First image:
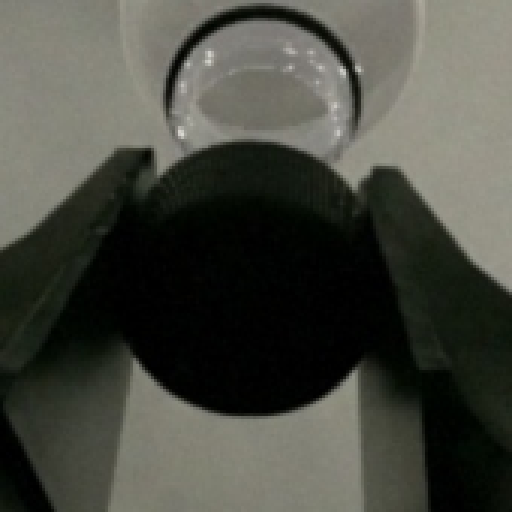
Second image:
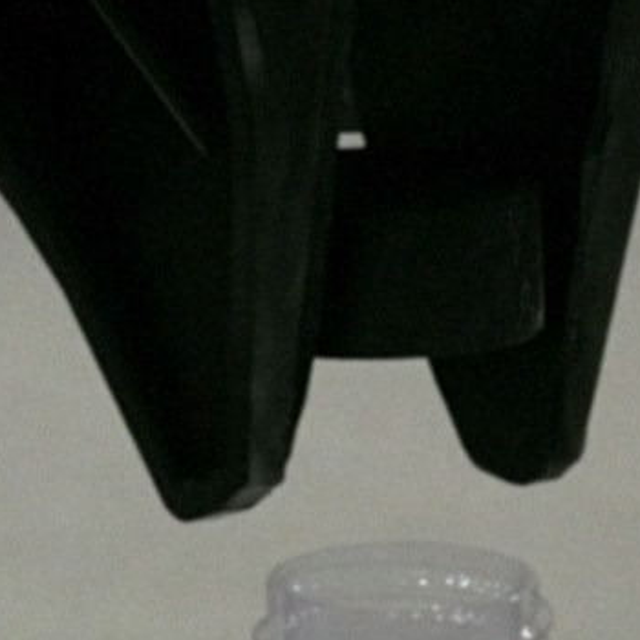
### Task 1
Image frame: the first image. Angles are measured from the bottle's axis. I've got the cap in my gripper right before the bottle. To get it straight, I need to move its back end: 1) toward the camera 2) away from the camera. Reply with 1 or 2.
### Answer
1
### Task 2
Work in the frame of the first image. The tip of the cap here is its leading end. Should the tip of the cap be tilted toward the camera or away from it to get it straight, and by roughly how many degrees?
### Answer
Away from the camera, 2°
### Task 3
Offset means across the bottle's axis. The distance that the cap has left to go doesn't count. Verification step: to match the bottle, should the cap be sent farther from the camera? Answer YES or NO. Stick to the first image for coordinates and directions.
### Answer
NO
